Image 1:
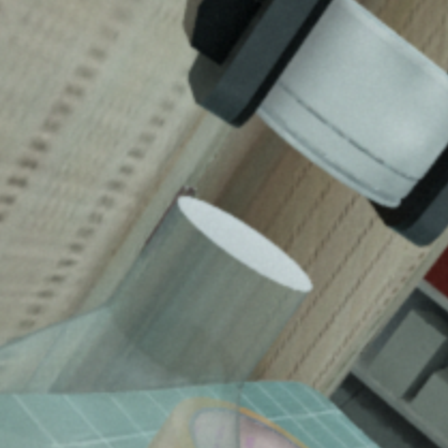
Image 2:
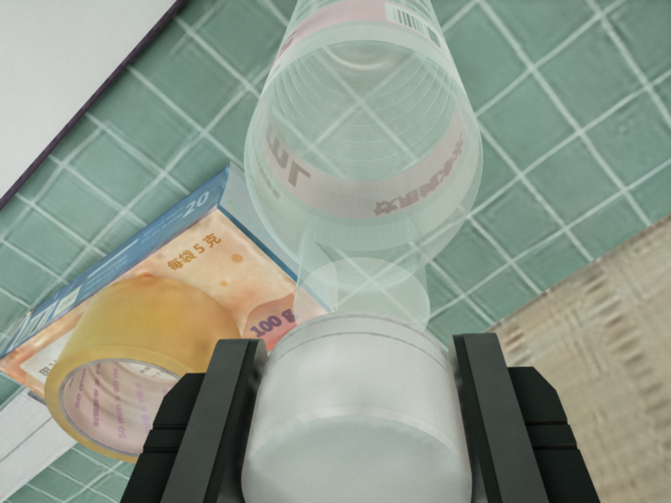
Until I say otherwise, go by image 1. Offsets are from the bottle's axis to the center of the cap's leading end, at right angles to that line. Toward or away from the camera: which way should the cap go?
Away from the camera
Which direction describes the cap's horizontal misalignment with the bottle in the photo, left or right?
Right
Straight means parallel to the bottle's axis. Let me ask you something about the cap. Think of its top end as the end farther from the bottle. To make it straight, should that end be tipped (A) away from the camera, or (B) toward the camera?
A
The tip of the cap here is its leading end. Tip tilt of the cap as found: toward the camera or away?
As found, the tip is tilted 4° away from the camera.
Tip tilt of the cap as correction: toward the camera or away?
As correction, the tip should be tilted 4° toward the camera.
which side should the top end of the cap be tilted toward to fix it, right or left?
left
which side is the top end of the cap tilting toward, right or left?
right
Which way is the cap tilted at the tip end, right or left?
Left
